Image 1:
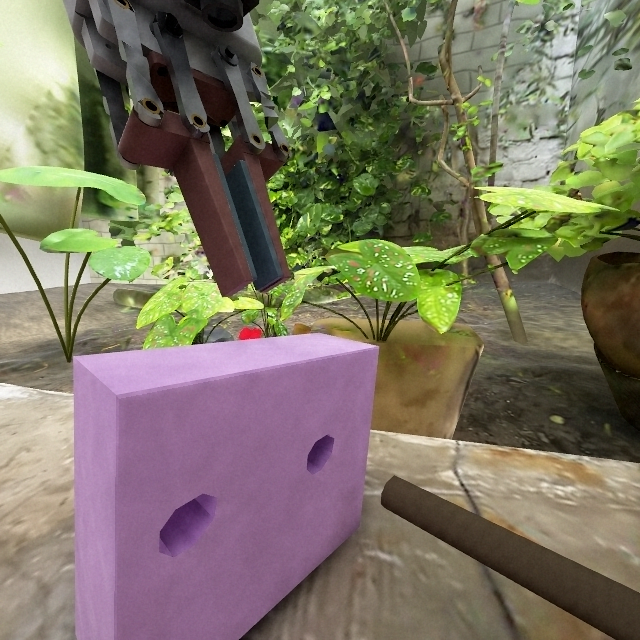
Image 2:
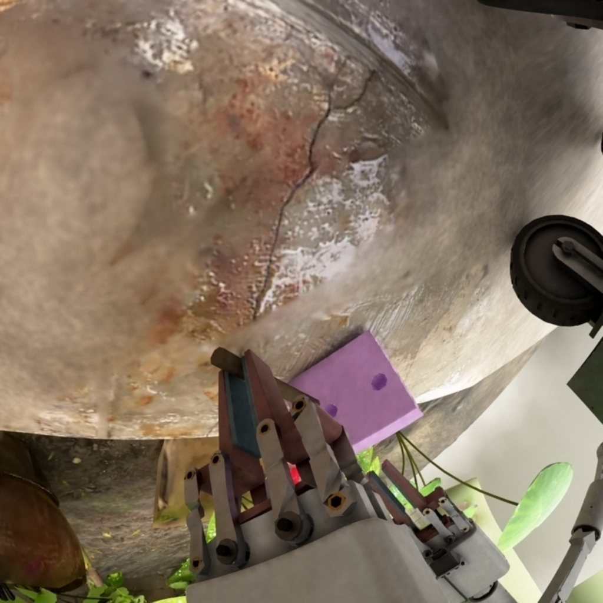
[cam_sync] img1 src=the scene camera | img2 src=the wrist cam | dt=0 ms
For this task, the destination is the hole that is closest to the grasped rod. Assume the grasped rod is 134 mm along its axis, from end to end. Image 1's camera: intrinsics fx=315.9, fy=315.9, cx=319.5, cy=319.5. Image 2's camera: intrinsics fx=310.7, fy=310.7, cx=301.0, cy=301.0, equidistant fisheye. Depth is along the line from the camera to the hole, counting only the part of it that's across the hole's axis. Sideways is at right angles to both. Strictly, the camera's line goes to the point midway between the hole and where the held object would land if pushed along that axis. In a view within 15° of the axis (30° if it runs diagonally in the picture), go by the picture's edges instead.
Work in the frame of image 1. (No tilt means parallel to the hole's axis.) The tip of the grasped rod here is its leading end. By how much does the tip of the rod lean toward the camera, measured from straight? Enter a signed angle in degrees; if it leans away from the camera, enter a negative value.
-4°
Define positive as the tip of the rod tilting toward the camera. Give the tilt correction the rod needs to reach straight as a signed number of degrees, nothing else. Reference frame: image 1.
4
